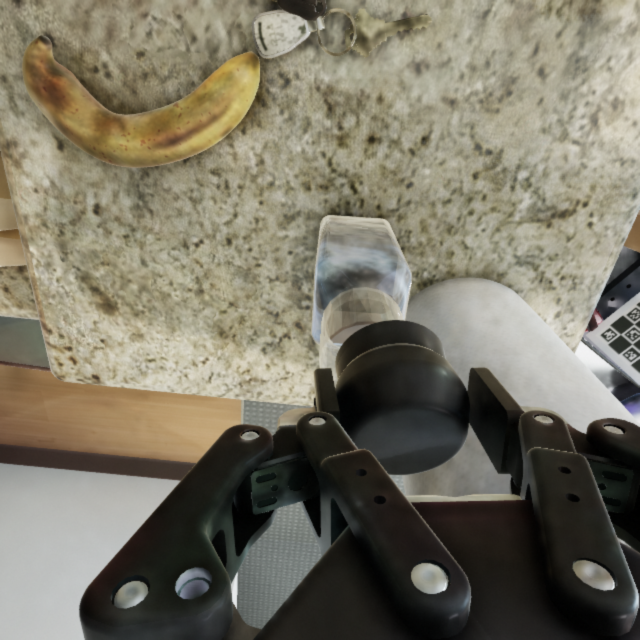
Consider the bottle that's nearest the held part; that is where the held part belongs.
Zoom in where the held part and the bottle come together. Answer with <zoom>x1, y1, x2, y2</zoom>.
<zoom>270, 240, 500, 470</zoom>
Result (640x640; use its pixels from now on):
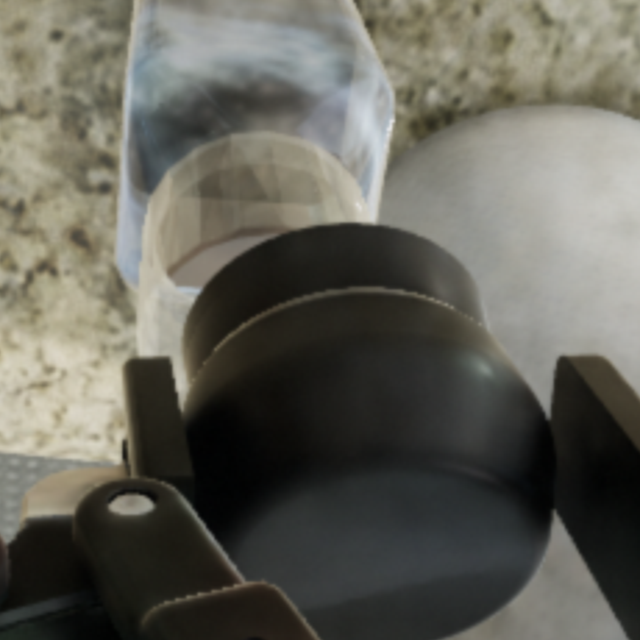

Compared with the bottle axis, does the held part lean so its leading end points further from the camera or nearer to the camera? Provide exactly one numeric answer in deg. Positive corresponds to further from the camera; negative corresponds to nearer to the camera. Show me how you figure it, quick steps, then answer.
Leading end at [332, 340]
30 mm back along its center line: [363, 491]
If it were straight, that would be at [357, 461]
The difference has a component of 33.4 px further from the camera
At about 5.77 px/mm, that's 33.4 / 5.77 = 5.8 mm
Its rear end leans asin(5.8 / 30) = 11° that way, so its leading end points nearer to the camera
=> -11

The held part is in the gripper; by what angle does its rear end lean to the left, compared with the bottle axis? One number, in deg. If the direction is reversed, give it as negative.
0

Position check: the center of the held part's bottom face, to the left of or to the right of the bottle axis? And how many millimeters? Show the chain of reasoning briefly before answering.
Leading end at [332, 340], bottle at [269, 349]
Gap along the axis ≈ 6.3 mm
Pushed straight on, it lands at [327, 318]
Its miss has a component of 62.0 px to the right
Scale that way ≈ 6.14 px/mm
Offset = 62.0 / 6.14 = 10.1 mm
=> Right, 10.1 mm

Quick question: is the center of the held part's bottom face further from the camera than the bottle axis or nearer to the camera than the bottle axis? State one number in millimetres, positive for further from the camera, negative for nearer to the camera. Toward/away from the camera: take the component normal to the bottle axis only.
-4.1
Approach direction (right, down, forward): [0.03, -0.46, 0.89]
